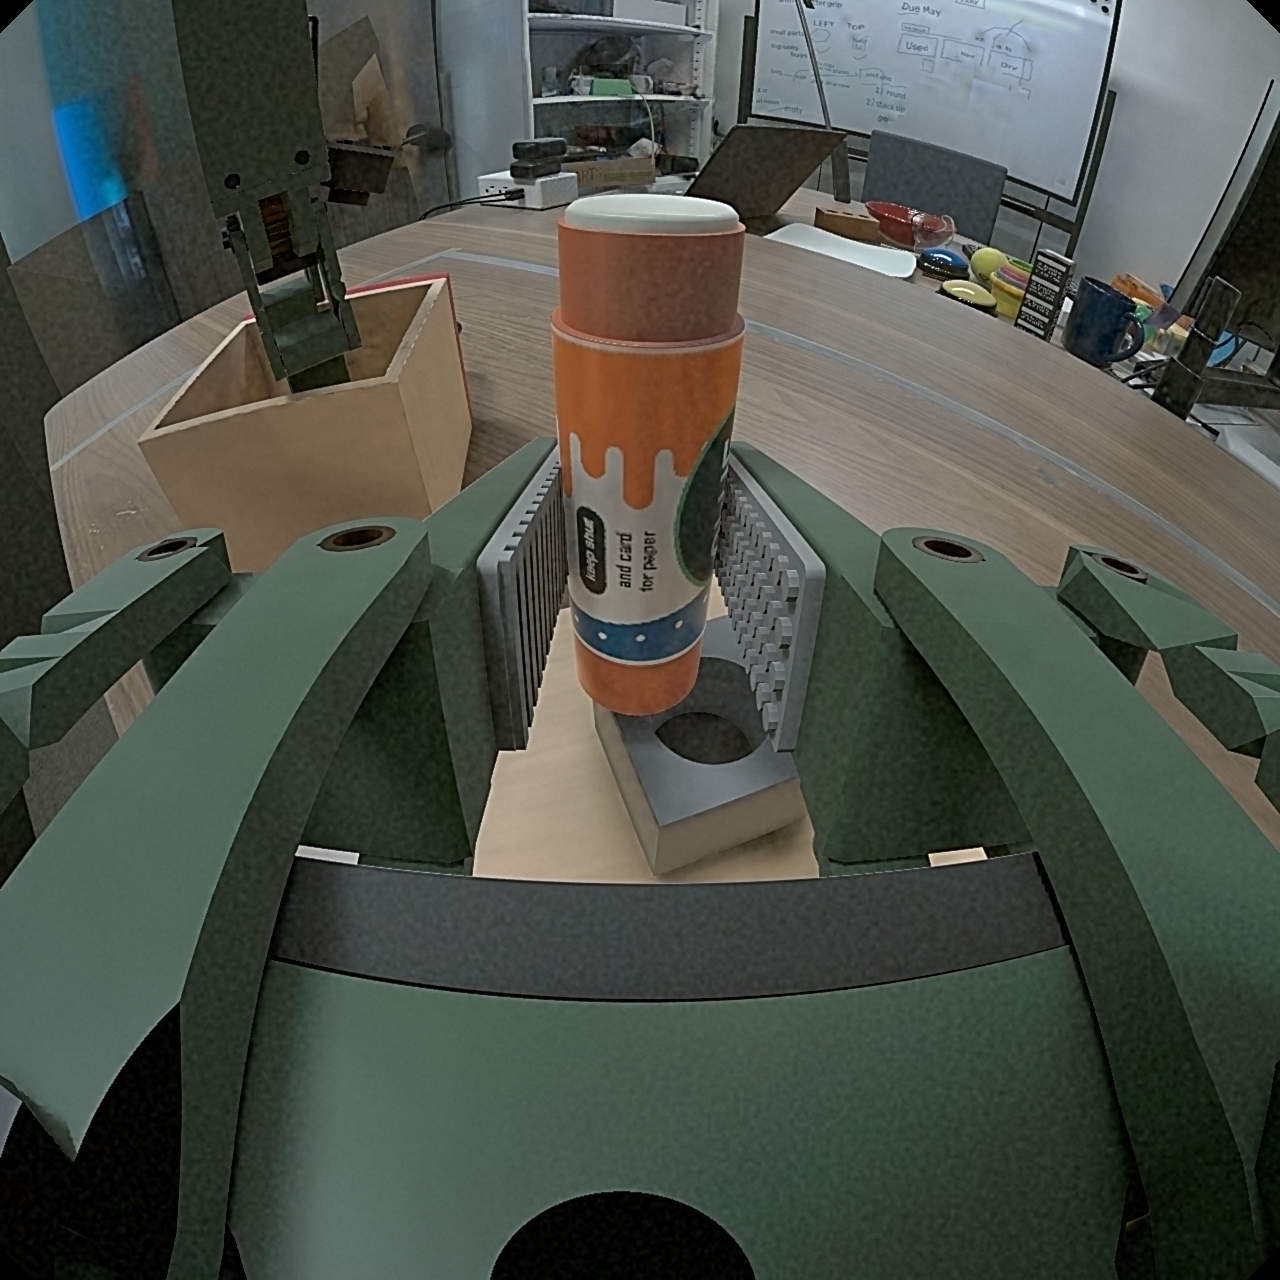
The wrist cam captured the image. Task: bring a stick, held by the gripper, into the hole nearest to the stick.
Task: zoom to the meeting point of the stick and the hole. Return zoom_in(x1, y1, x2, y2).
zoom_in(400, 160, 1110, 870)
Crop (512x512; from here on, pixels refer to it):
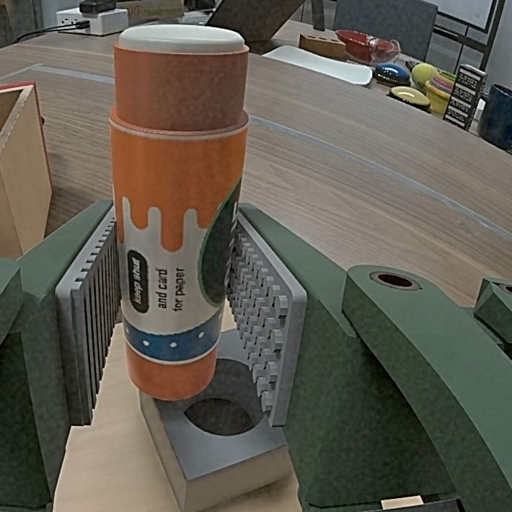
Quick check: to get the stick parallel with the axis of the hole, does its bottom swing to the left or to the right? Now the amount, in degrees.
0 degrees
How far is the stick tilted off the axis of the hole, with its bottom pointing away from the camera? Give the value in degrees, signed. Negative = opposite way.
-4
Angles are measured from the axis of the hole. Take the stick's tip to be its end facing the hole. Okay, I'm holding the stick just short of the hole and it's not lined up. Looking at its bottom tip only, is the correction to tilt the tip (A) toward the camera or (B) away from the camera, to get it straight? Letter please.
B
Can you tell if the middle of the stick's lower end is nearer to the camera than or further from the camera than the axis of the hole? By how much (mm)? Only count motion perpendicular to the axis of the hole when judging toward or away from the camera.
0.1 mm further
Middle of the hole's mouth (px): (224, 395)
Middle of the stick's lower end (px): (170, 364)
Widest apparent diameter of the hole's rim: 91 px
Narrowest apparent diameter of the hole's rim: 77 px
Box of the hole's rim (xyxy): [178, 358, 268, 435]
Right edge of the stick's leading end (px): (214, 369)
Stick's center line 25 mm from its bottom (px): (172, 305)
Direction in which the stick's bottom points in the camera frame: [-0.02, 0.66, 0.75]
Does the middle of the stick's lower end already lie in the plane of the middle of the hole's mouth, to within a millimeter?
No
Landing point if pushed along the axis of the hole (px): (170, 389)
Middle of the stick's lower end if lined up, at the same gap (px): (228, 371)
